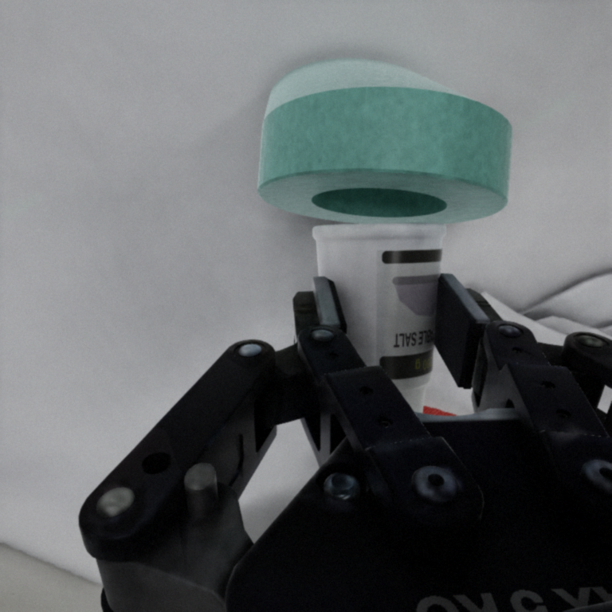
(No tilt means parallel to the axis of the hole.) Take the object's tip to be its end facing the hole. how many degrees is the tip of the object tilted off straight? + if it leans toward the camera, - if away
+9°
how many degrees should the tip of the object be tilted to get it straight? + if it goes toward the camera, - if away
-9°
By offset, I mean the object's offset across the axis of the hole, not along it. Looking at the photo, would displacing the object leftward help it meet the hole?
Yes
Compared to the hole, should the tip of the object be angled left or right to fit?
Right.
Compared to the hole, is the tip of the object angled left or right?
Left.
